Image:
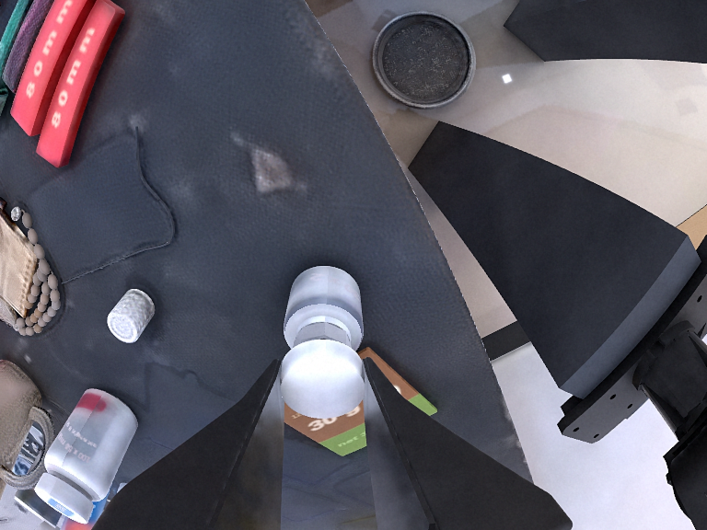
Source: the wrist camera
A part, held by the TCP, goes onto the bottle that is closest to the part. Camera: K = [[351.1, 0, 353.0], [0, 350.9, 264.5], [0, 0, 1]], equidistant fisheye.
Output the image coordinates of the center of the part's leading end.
(322, 368)
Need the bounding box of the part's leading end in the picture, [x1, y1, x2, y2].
[281, 336, 362, 395]
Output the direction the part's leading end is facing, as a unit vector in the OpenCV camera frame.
[-0.08, -0.44, 0.90]
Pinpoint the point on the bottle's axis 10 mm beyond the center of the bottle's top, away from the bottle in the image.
(320, 377)
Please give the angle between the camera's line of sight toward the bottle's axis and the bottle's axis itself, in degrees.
43
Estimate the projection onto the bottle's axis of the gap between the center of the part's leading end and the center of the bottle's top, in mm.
10.7
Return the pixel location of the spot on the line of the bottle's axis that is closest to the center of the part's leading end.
(320, 379)
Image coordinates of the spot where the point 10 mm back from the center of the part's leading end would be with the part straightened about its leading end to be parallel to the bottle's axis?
(320, 390)
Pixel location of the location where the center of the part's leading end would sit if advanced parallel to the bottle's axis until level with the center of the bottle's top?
(323, 347)
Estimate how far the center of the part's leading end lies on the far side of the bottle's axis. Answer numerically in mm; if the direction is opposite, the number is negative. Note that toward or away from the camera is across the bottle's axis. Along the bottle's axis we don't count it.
-5.2
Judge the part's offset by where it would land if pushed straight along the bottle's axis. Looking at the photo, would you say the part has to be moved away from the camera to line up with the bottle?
Yes
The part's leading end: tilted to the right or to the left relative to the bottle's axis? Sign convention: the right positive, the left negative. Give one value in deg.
-3
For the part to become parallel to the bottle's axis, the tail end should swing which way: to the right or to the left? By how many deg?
3° left
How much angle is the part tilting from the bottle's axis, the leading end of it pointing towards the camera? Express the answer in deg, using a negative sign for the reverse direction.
-2
